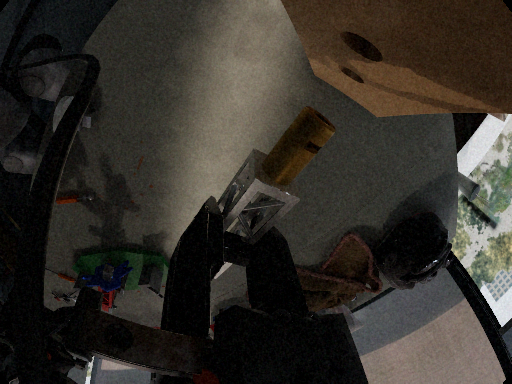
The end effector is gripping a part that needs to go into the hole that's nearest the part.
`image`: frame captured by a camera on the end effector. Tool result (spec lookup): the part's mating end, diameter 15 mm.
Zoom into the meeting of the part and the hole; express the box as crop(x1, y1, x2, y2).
crop(230, 20, 490, 280)
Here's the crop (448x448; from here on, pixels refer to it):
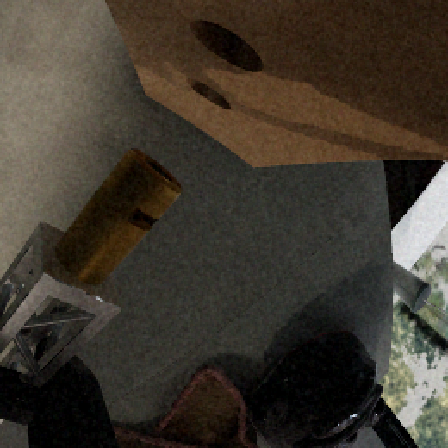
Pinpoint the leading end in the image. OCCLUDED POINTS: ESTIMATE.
x=158, y=167
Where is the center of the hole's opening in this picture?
x=226, y=46
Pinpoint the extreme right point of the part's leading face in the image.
x=184, y=190
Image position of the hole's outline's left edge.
x=189, y=24
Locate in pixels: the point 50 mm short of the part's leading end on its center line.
x=39, y=312
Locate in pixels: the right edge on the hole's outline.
x=261, y=70
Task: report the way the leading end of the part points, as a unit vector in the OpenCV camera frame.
[0.52, -0.64, -0.57]
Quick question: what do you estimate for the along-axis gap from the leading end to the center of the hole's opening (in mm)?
32.9 mm
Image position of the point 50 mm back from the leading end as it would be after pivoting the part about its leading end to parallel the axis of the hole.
x=45, y=336
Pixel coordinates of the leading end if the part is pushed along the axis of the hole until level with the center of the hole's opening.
x=234, y=48
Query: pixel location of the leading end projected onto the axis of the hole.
x=151, y=163
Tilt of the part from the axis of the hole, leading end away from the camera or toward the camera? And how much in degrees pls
toward, 8°
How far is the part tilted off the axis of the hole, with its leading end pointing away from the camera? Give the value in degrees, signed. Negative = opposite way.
-8
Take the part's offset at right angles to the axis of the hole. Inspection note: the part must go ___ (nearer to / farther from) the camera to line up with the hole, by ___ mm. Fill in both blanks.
Farther from, 1.8 mm
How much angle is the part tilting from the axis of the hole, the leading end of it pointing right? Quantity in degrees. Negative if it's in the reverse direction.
6
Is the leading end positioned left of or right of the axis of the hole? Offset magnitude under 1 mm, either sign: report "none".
right
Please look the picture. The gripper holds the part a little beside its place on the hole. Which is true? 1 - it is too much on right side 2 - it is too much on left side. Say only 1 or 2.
1
